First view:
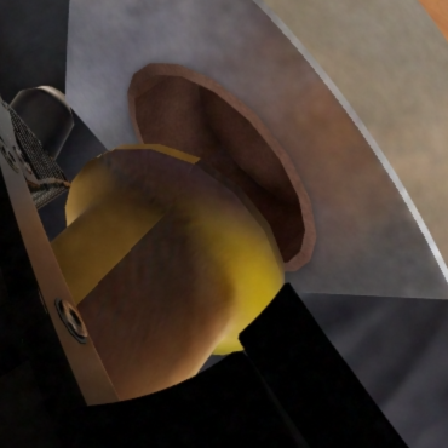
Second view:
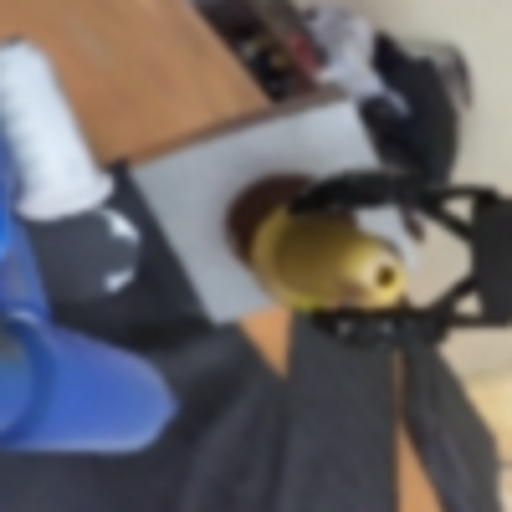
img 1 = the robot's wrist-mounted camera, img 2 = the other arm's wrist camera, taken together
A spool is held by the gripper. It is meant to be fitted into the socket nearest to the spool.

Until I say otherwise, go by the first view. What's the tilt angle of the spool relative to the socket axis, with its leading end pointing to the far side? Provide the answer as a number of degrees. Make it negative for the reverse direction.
29
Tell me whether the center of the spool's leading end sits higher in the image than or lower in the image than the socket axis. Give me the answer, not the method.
lower
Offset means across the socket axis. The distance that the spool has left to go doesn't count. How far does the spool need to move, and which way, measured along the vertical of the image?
11.9 mm toward the top
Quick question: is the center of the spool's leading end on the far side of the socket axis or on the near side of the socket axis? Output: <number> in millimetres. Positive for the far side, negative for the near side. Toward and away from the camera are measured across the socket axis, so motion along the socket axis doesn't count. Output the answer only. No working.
-0.6
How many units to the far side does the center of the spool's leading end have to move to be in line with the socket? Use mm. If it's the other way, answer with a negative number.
0.6
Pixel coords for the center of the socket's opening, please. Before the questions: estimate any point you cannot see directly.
(210, 176)
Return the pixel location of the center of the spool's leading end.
(166, 259)
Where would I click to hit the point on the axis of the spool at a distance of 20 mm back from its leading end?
(134, 296)
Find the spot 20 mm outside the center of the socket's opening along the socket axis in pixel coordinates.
(171, 209)
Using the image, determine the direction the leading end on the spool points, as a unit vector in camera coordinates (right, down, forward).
[0.48, -0.59, 0.65]
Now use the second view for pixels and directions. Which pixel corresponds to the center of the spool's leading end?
(304, 255)
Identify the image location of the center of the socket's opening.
(291, 229)
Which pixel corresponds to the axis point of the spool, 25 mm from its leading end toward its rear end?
(325, 260)
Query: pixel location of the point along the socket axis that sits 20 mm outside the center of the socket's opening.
(293, 236)
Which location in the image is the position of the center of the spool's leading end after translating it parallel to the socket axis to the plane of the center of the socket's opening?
(299, 241)
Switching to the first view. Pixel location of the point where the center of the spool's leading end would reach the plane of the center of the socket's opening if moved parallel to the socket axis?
(232, 200)
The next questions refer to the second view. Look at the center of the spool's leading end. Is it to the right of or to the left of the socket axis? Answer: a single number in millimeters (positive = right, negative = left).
2.8
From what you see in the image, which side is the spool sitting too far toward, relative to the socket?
The right
